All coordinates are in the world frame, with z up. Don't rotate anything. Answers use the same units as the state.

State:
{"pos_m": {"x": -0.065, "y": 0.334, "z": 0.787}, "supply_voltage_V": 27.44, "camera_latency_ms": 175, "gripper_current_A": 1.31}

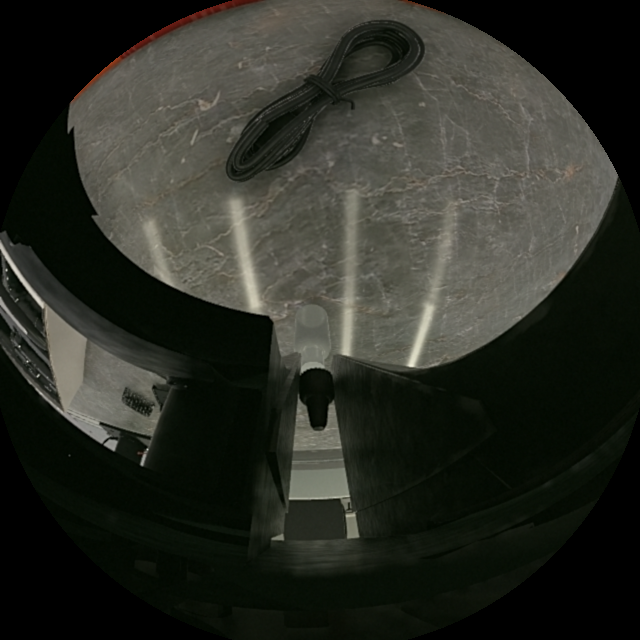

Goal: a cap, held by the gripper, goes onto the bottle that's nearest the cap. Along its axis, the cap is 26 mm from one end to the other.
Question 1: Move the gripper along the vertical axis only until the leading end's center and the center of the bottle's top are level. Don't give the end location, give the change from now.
{"x": 0.000, "y": 0.000, "z": -0.009}

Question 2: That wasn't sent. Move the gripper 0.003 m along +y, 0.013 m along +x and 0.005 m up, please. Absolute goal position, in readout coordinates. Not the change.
{"x": -0.052, "y": 0.337, "z": 0.792}
